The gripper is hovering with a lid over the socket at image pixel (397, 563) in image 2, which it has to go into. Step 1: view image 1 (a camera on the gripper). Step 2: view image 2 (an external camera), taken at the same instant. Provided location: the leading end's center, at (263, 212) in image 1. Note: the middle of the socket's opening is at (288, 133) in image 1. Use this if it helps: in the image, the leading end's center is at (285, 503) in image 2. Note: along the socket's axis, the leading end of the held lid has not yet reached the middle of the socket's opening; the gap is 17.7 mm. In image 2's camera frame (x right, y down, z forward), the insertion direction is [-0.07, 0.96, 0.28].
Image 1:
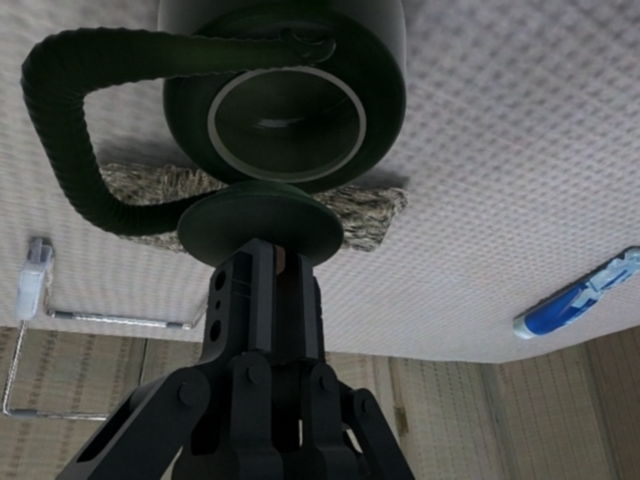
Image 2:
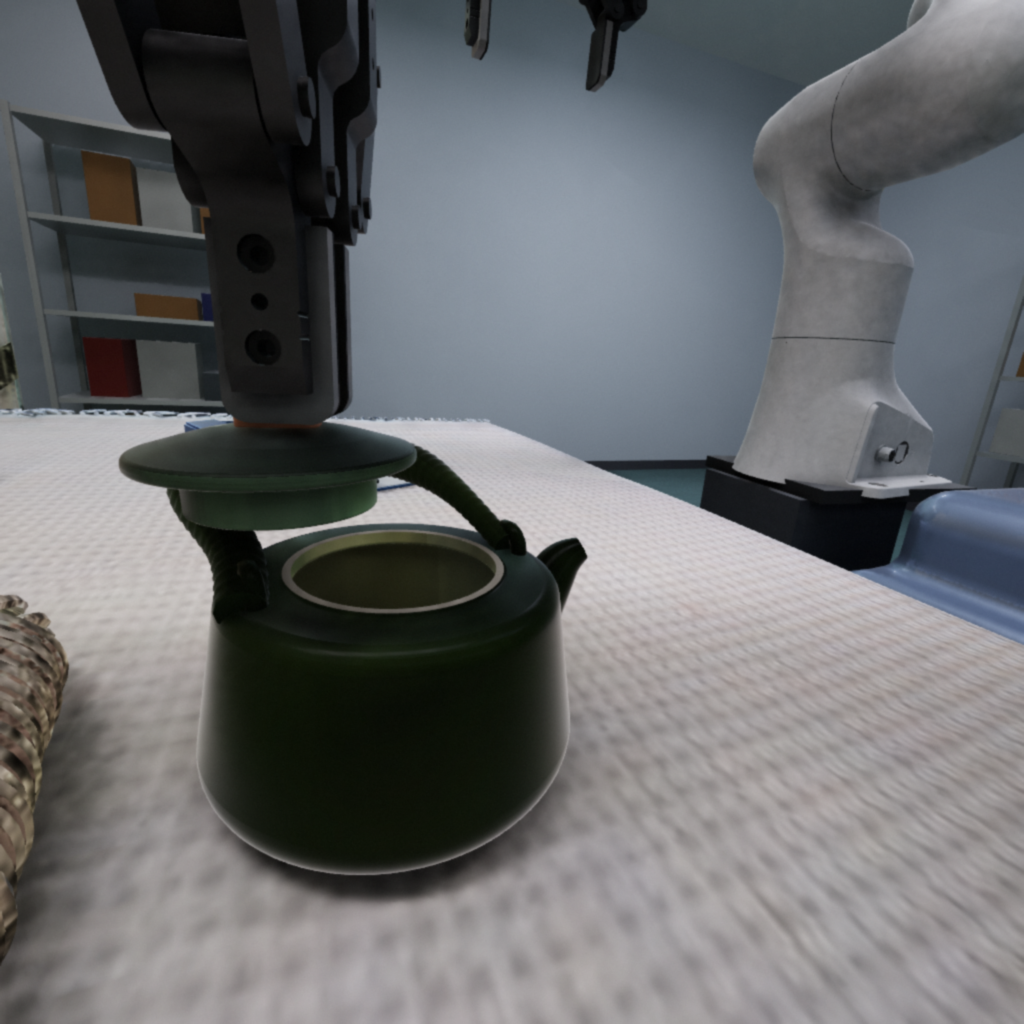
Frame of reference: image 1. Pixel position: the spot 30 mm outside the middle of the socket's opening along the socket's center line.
(291, 201)
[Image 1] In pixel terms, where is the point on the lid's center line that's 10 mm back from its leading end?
(263, 235)
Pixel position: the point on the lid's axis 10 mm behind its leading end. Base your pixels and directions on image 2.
(282, 461)
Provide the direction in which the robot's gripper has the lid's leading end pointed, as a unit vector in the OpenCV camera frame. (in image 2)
[-0.04, 0.96, 0.28]
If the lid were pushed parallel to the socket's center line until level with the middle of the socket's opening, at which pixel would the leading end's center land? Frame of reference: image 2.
(289, 572)
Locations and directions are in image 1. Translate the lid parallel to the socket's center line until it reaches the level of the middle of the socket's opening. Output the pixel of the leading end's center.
(263, 177)
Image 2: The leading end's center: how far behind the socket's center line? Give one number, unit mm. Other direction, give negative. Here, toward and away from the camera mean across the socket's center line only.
-2.6
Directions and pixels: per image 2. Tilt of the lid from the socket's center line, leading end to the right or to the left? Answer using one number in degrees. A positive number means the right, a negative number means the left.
+1.6
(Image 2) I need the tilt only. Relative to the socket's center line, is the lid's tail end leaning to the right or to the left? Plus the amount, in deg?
Left, 1.6 degrees
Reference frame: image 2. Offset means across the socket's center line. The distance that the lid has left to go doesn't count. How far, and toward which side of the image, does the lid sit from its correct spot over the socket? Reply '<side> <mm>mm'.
left 26.2mm
